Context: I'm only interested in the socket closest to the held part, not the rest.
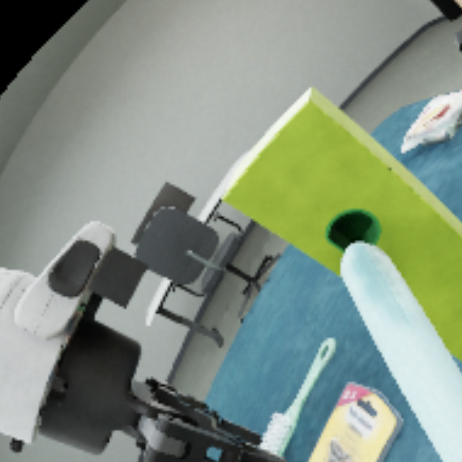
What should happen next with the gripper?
Swing the held part's rear end 13 deg left and 15 deg closer to the camera, pivoting on its leading end. Then slide it straight in.
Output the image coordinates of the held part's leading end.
(355, 251)
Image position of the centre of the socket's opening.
(352, 233)
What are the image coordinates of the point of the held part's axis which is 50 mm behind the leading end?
(428, 379)
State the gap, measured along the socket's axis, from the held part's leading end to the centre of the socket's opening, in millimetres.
11.4 mm
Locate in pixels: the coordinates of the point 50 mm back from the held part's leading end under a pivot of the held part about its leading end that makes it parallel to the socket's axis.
(377, 359)
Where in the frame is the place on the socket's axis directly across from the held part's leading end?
(355, 250)
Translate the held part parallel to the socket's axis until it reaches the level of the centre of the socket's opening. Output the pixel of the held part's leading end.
(352, 235)
